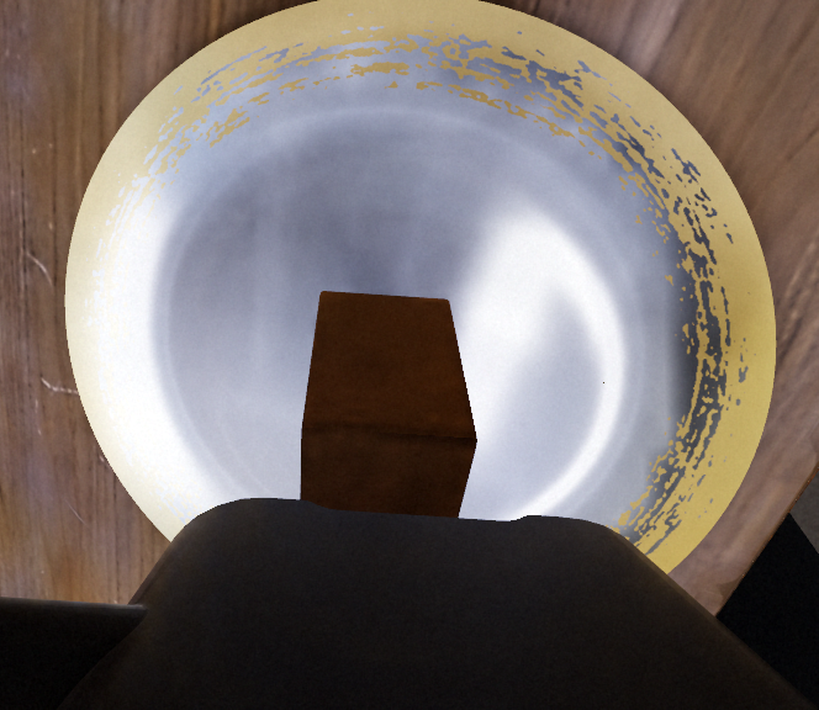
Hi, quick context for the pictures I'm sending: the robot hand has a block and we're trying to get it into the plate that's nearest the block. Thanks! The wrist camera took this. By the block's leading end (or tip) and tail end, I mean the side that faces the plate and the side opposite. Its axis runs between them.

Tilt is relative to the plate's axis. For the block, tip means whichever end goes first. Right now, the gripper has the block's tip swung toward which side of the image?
Left

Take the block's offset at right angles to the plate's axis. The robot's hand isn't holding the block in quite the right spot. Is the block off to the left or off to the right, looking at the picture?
It's off to the right.

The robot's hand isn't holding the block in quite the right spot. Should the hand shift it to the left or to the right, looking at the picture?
It should shift it to the left.

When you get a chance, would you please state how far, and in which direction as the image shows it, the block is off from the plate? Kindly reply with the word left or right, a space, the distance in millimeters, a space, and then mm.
right 3.2 mm

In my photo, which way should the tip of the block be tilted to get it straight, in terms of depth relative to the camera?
Away from the camera

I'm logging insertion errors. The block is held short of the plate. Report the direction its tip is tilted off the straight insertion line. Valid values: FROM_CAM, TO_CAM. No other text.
TO_CAM

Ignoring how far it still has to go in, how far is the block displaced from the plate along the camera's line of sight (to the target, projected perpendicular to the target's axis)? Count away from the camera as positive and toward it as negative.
-7.1 mm

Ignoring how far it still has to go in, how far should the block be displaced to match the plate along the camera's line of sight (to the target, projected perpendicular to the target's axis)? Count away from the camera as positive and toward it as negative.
+7.1 mm
